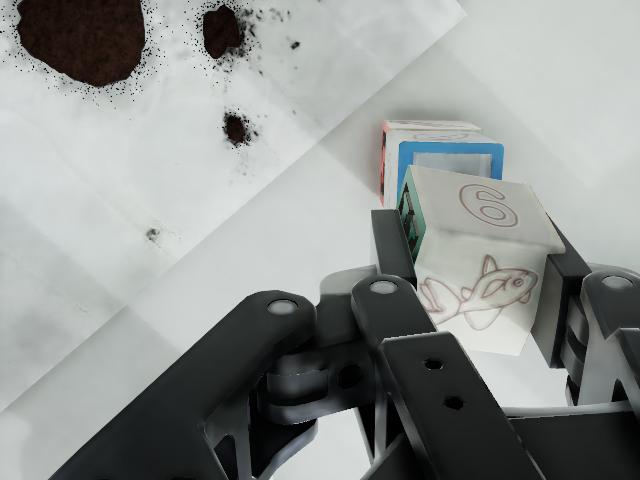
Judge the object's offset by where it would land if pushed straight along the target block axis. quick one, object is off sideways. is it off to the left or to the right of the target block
to the left
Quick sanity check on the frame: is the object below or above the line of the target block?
Below
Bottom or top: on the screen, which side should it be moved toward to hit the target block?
top
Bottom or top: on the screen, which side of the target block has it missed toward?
bottom
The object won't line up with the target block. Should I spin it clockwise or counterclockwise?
Spin it 9° counterclockwise.
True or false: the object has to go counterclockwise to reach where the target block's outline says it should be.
True.
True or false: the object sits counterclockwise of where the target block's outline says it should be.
False.
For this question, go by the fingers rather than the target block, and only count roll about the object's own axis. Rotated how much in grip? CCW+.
-12°
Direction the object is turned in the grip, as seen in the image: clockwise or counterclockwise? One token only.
clockwise
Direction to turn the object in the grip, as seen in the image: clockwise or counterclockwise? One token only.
counterclockwise
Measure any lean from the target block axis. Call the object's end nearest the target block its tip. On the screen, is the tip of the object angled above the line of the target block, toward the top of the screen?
Yes
